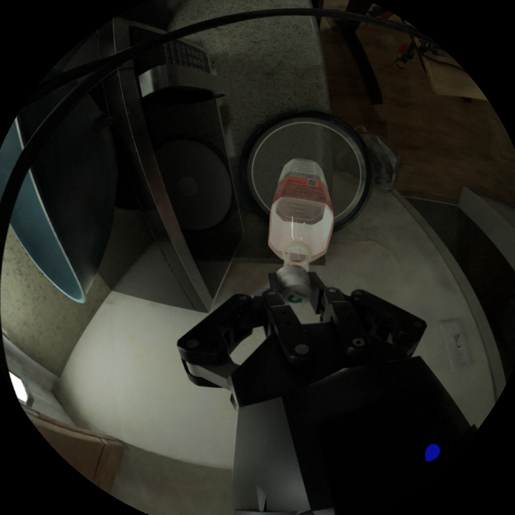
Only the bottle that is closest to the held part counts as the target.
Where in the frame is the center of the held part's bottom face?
(290, 277)

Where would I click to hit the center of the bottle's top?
(296, 268)

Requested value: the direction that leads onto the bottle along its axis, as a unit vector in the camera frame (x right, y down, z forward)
[0.21, -0.65, 0.73]

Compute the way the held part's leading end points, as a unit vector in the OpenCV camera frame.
[-0.01, -0.61, 0.79]

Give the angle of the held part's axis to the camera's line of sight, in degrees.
45

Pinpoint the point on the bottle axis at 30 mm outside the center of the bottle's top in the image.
(293, 291)

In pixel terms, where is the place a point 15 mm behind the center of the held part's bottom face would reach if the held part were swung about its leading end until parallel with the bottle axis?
(289, 290)

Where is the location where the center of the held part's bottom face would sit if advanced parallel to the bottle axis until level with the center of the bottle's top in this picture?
(292, 264)

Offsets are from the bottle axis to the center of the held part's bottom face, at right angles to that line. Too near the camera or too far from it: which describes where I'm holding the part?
Too near the camera.

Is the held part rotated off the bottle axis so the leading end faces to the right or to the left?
Left

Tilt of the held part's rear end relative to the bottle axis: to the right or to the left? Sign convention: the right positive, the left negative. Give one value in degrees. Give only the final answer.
+13

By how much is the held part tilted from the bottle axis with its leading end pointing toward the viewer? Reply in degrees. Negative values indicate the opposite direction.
-4
